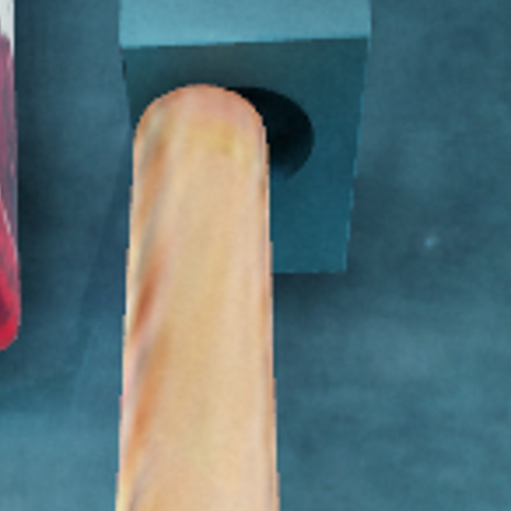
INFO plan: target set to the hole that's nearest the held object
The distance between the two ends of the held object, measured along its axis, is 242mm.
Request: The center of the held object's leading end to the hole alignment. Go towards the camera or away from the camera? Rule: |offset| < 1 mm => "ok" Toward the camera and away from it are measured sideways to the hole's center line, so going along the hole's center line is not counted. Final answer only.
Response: Away
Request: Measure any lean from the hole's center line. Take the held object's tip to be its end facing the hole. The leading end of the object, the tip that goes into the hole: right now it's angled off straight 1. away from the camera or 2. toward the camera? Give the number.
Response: 1
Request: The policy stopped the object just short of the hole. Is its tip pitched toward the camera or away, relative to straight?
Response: Its tip is pitched away from the camera.
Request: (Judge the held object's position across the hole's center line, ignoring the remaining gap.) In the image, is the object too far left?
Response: Yes
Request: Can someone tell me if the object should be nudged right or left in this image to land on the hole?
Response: It should be nudged right.
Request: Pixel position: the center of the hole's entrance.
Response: (240,142)
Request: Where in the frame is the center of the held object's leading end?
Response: (200,137)
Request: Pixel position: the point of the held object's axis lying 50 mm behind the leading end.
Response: (199,330)
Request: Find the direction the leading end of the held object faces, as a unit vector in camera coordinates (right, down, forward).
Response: [0.01, -0.87, 0.50]
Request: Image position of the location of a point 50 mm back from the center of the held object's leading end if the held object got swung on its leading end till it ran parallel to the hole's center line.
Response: (199,349)
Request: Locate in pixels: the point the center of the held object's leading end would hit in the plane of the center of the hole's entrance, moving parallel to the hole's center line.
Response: (200,128)
